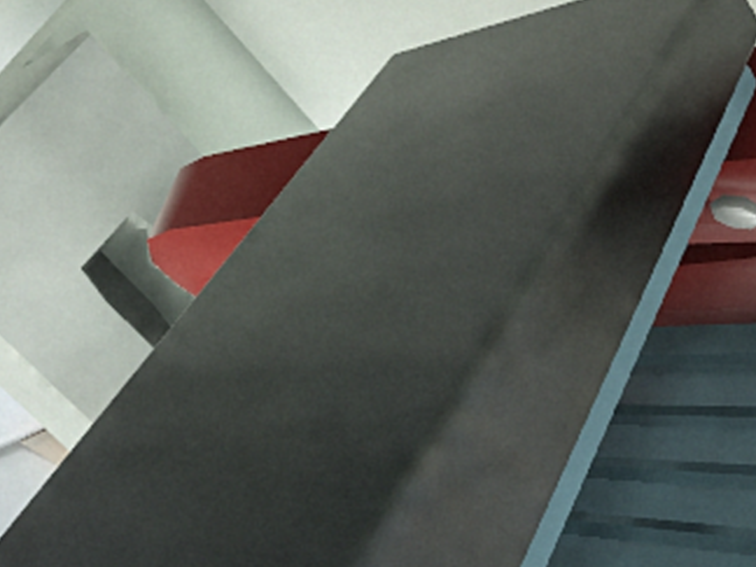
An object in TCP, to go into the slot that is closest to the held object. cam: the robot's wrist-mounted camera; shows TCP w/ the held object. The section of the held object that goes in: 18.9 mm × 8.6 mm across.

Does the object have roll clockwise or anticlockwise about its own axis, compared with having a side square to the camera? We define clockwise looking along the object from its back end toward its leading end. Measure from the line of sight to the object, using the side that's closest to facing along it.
clockwise

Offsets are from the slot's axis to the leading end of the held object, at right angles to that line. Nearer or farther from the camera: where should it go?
farther

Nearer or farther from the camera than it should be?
nearer

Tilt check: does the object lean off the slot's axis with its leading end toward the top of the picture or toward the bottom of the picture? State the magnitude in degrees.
down, 1.7°

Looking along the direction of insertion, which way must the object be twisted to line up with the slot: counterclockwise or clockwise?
clockwise

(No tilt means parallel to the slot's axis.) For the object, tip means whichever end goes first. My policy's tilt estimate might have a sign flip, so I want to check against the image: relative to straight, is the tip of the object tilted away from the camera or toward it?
The tip is tilted toward the camera.

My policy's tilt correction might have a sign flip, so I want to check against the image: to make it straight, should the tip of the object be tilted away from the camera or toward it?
The tip should be tilted away from the camera.

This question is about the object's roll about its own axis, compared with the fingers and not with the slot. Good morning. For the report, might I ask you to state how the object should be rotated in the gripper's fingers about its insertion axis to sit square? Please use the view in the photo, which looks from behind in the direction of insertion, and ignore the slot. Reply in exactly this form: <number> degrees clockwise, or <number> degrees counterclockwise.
12.4 degrees clockwise

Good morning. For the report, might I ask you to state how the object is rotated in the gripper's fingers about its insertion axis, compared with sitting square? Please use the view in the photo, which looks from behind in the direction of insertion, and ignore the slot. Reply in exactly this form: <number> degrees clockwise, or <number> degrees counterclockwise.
12.4 degrees counterclockwise
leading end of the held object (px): (198, 255)
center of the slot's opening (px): (170, 303)
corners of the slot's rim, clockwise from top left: (136, 207), (257, 333), (204, 398), (77, 272)
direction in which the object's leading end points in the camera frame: [-0.60, 0.07, 0.80]
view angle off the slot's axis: 23.3°
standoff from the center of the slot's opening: 11.8 mm
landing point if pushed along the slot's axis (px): (152, 258)
